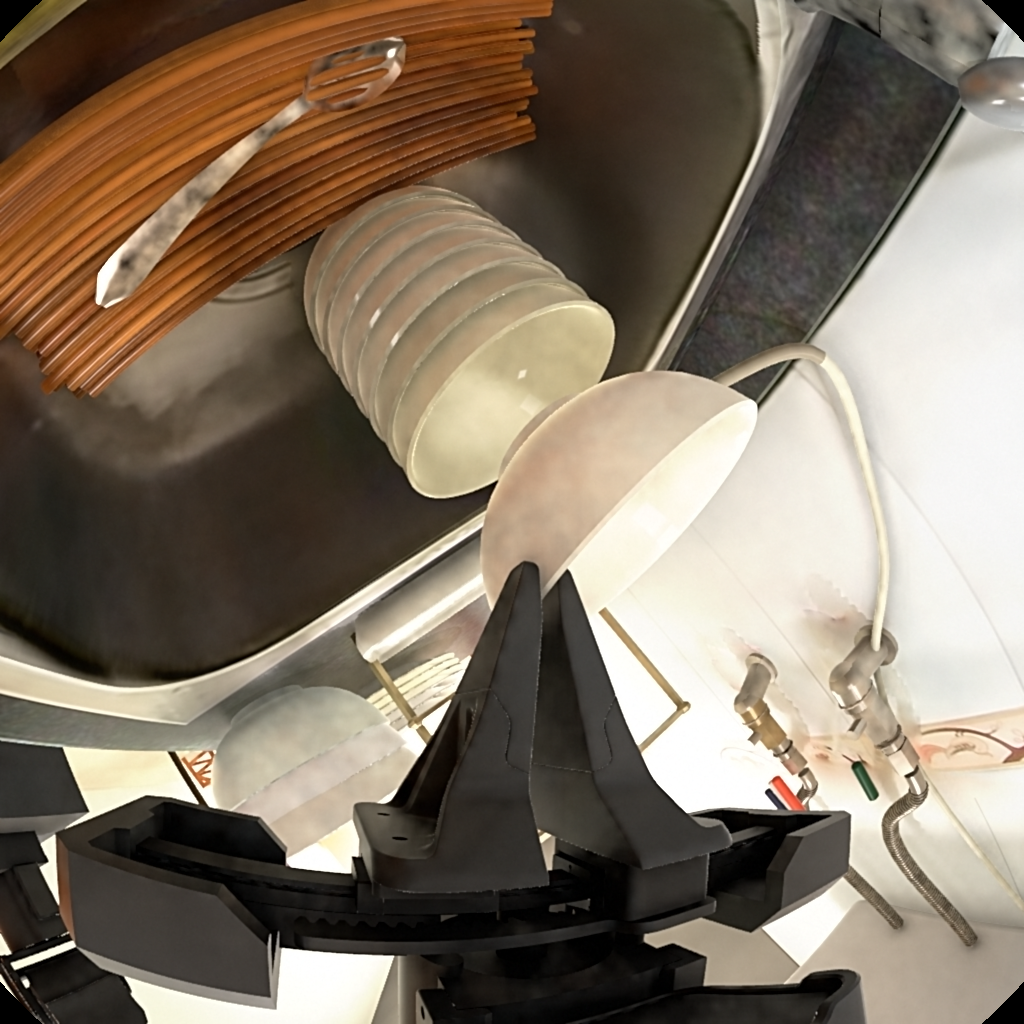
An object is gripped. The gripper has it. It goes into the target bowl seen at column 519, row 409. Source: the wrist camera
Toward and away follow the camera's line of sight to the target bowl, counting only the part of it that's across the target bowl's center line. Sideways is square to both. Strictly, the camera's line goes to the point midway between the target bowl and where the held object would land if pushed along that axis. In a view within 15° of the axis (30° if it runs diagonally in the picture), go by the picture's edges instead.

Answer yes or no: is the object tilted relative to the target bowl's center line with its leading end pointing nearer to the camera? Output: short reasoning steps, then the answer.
If it were straight, the object would be seen about 71° from end-on
It's seen about 65° from end-on
Its tail end leans 71 - 65 = 6° nearer to the camera, so its leading end points further from the camera
Answer: no
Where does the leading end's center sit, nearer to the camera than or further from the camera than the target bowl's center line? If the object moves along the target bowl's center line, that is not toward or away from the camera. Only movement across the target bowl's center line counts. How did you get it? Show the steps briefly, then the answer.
Leading end at (549, 446), target bowl at (519, 409)
Gap along the axis ≈ 30.7 mm
Pushed straight in, it lands at (500, 393)
Its miss has a component of 25.0 px nearer to the camera
Scale that way ≈ 1.06 px/mm
Offset = 25.0 / 1.06 = 23.6 mm
Answer: nearer
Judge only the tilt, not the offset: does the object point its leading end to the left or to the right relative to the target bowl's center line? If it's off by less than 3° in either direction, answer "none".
left
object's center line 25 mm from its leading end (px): (596, 490)
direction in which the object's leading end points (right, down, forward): [-0.63, -0.67, 0.39]
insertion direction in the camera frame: [-0.61, -0.74, 0.28]
